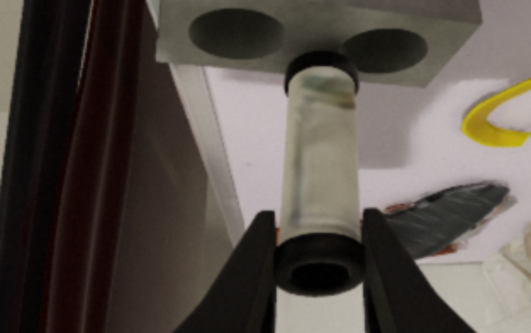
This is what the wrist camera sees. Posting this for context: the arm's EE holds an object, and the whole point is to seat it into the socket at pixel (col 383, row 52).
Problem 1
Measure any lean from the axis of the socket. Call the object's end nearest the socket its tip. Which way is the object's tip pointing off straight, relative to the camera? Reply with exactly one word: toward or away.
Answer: away

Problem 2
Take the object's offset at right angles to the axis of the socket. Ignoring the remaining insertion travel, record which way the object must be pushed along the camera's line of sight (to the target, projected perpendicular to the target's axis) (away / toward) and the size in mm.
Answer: Toward, 2.8 mm

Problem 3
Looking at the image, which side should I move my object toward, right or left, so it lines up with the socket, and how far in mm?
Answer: Right, 15.8 mm

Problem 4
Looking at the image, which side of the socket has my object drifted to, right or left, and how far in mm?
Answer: Left, 15.8 mm
